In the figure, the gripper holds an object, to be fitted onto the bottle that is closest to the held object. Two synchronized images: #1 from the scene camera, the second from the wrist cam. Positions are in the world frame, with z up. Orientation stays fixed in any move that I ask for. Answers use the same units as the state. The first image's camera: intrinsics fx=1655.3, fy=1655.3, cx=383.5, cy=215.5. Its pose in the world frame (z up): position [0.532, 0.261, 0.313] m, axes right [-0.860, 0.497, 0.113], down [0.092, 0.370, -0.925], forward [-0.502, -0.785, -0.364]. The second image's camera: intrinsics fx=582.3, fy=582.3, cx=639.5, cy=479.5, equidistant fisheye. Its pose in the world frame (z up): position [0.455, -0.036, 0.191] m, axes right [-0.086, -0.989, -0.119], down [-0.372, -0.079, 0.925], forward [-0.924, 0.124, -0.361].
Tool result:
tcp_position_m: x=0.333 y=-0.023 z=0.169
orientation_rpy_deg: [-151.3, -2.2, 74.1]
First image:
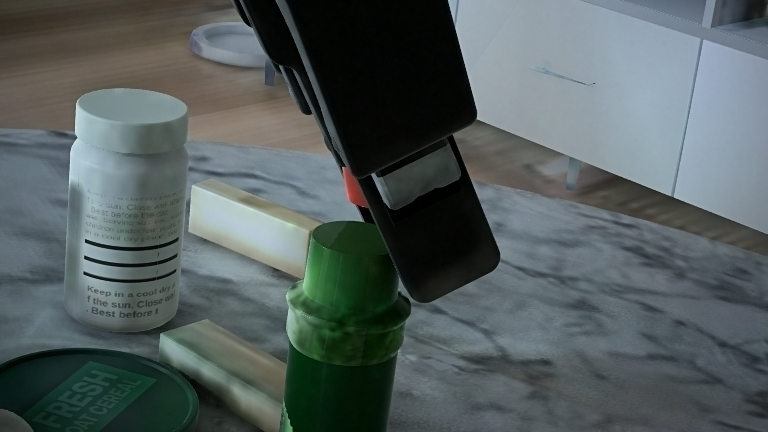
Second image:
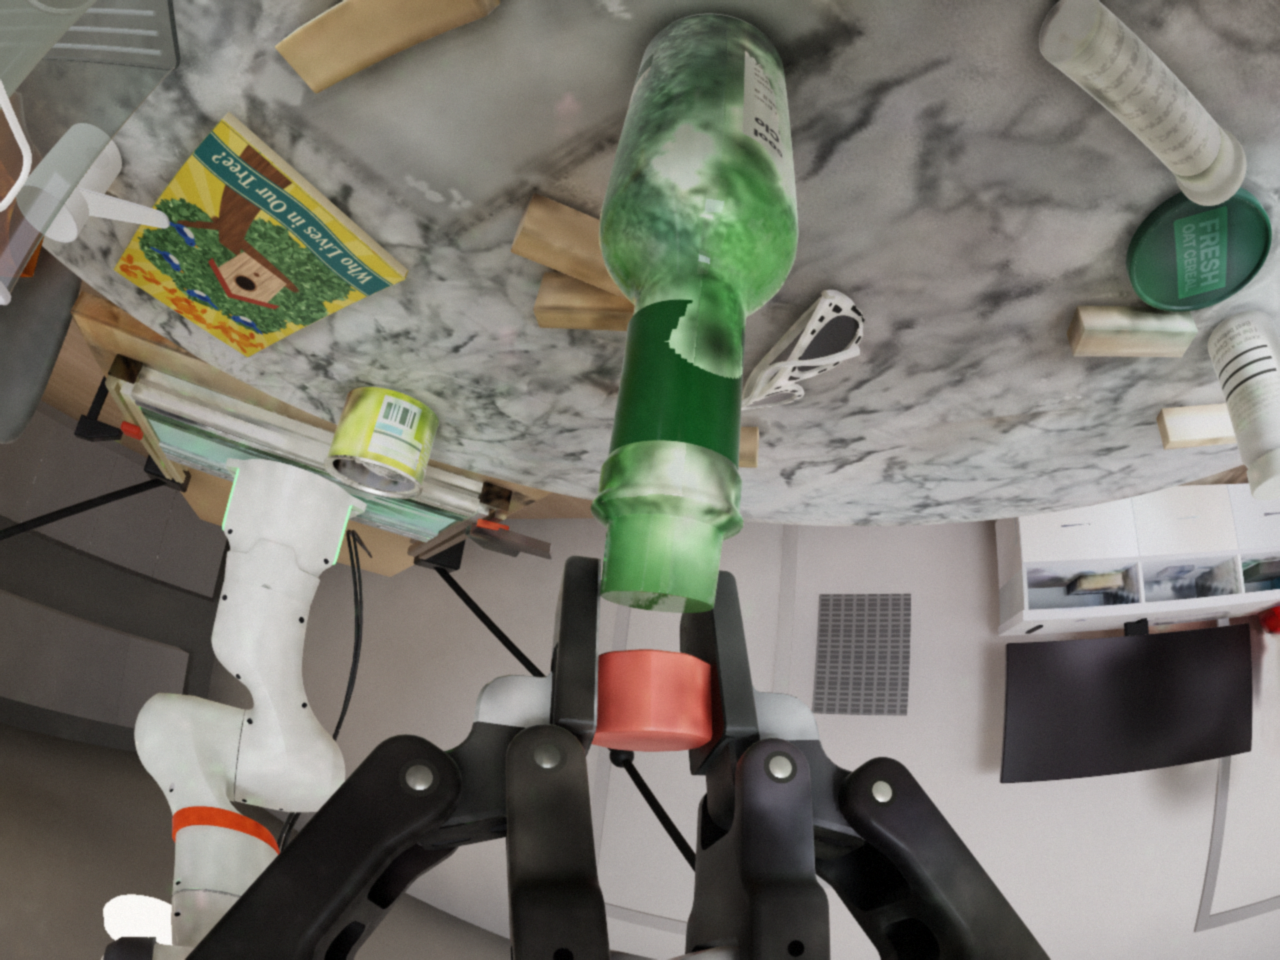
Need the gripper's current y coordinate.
-0.023
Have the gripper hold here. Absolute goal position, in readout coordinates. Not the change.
x=0.333 y=-0.023 z=0.169
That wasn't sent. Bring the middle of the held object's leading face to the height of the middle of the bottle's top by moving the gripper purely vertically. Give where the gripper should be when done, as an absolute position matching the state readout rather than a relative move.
x=0.333 y=-0.023 z=0.158
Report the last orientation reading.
[-151.3, -2.2, 74.1]
